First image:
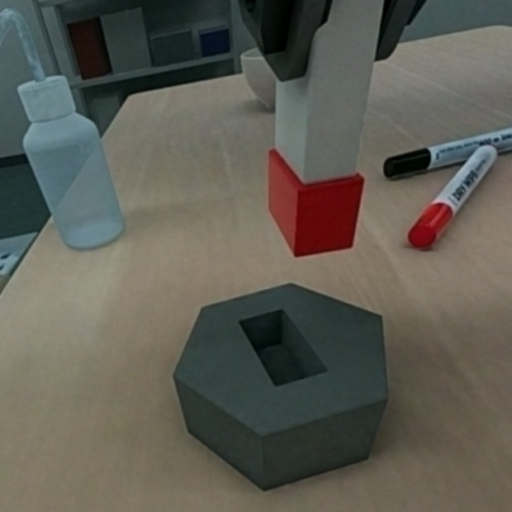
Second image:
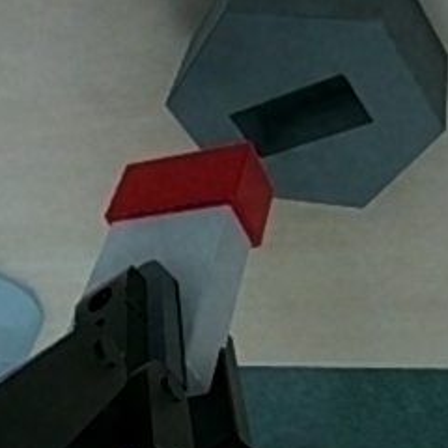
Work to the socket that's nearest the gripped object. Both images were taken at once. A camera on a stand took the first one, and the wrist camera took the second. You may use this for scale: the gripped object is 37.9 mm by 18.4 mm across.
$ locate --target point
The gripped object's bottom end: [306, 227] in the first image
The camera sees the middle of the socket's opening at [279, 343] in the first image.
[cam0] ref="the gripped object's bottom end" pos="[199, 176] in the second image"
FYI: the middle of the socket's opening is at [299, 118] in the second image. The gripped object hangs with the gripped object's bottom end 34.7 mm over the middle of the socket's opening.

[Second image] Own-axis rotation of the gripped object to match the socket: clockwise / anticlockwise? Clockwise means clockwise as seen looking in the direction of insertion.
Anticlockwise
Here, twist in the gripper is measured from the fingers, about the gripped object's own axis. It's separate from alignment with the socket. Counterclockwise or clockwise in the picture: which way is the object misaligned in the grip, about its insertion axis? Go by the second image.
clockwise
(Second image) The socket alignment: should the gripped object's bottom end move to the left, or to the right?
Right
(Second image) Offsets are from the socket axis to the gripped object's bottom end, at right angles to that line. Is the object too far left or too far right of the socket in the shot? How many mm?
Left, 23 mm
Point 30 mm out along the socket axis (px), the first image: [280, 274]
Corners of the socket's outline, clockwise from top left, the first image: [237, 321], [282, 308], [329, 371], [275, 387]
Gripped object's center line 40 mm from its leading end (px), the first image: [317, 85]
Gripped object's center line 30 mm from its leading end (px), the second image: [171, 259]
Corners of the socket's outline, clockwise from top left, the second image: [227, 115], [343, 72], [374, 122], [260, 158]
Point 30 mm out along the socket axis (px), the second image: [283, 188]
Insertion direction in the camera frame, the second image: [0.25, -0.69, 0.68]
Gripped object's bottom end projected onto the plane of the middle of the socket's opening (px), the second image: [225, 96]
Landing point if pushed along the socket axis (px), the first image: [300, 308]
